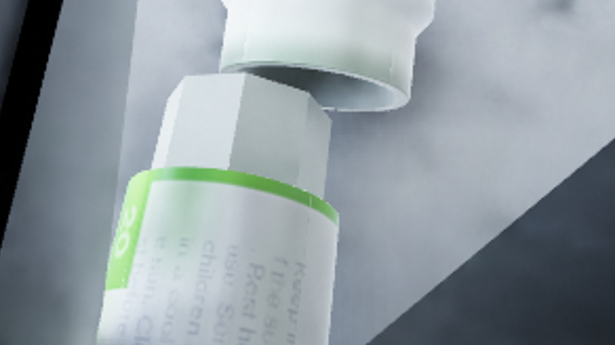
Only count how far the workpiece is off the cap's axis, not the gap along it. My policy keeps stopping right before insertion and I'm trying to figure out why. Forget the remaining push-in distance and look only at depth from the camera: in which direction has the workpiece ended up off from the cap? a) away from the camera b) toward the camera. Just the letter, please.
b
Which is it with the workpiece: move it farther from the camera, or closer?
Move it farther from the camera, 3.0 mm.
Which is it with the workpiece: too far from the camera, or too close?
Too close to the camera, 3.0 mm.
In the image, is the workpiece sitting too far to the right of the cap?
No
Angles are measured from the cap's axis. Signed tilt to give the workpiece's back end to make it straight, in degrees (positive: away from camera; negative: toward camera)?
+13°
